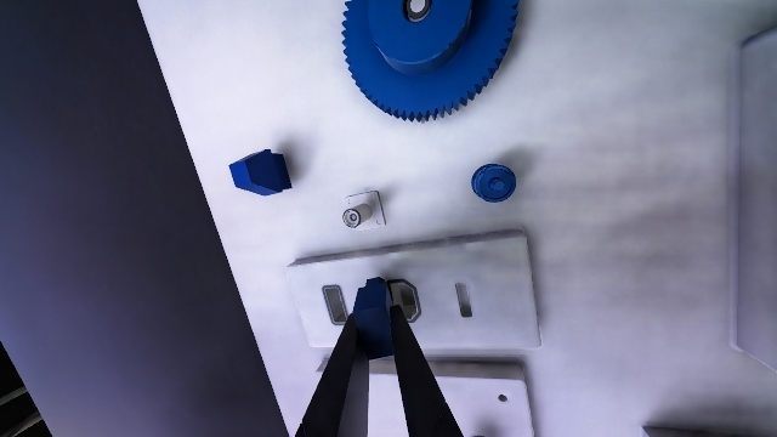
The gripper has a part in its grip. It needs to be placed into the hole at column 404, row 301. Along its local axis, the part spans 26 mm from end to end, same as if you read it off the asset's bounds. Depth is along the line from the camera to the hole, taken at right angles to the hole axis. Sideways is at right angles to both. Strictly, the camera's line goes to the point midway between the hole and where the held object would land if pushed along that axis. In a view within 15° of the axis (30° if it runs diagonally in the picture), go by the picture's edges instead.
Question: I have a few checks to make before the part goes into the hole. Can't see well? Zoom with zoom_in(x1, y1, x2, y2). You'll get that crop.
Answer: zoom_in(330, 220, 460, 350)
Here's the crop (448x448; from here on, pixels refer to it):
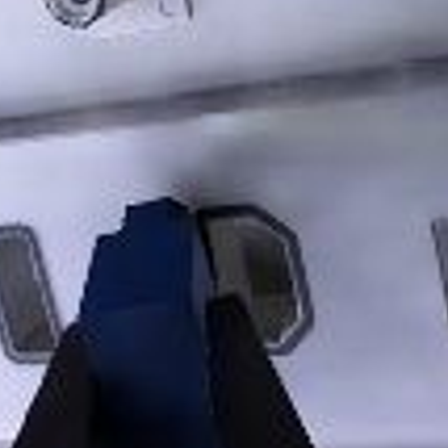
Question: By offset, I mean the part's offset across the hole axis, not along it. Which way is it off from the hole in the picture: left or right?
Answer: Left
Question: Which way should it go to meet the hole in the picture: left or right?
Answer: Right
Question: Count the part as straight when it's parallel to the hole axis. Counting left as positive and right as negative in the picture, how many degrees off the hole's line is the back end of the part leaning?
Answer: -15°
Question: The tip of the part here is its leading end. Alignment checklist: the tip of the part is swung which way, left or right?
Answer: left
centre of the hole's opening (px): [255, 281]
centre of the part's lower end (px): [170, 253]
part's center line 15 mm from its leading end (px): [165, 324]
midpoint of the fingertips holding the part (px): [155, 328]
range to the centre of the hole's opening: 11.5 cm
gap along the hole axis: 2.9 mm
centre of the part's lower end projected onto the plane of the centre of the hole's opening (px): [176, 242]
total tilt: 15 degrees
